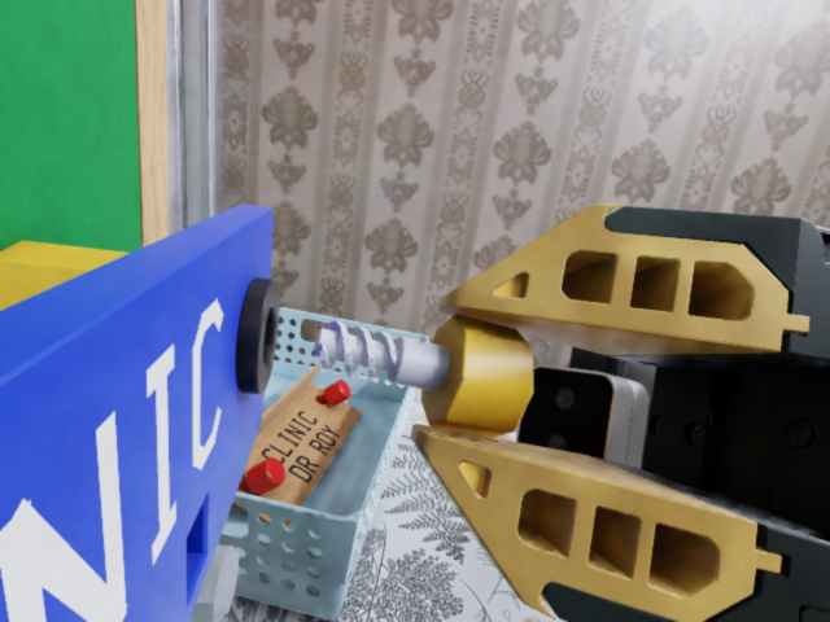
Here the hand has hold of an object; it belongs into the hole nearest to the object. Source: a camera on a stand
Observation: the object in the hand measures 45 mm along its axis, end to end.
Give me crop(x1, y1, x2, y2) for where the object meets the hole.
crop(140, 160, 480, 500)
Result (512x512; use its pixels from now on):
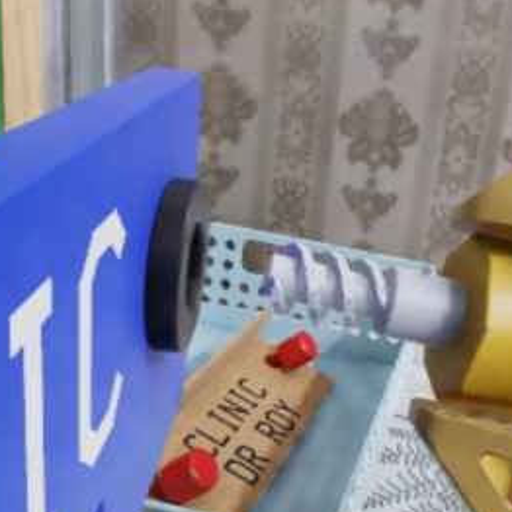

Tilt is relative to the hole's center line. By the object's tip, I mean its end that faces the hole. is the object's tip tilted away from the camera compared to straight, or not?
no

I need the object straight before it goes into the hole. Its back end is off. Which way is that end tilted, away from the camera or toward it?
Away from the camera.
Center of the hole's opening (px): [195, 265]
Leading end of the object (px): [266, 273]
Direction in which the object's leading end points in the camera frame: [-0.94, -0.24, -0.26]
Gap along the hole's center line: 9.7 mm
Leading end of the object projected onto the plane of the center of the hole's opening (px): [194, 267]
